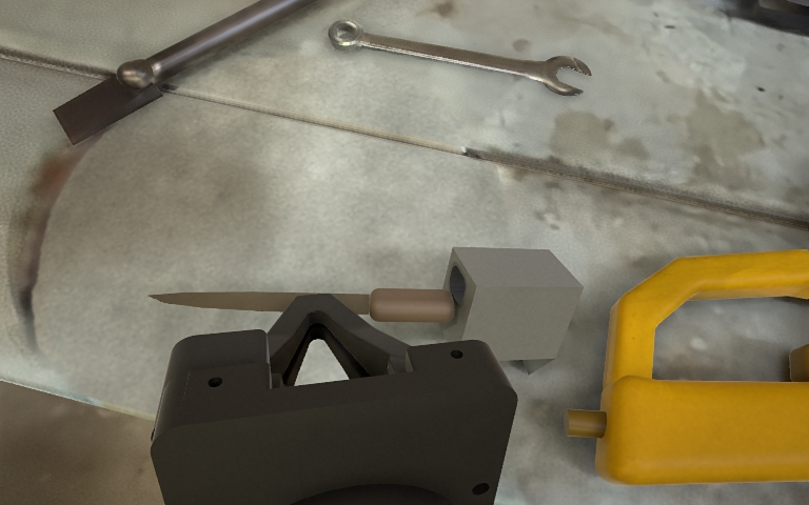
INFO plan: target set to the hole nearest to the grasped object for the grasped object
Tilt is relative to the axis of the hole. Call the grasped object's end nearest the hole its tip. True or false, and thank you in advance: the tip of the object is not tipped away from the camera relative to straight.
True
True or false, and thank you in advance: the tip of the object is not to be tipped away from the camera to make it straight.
False
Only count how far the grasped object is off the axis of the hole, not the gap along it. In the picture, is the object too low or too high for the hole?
It's too low in the picture.
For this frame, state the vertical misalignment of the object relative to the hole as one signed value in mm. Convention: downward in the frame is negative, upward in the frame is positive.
-9 mm
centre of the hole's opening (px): x=457, y=284
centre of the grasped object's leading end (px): x=453, y=306
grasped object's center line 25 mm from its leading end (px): x=389, y=304
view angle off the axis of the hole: 68°
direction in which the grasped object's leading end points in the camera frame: [1.00, 0.03, 0.06]
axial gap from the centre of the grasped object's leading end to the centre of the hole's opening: 2 mm
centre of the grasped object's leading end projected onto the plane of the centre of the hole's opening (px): x=457, y=306
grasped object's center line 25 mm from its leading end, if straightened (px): x=391, y=306
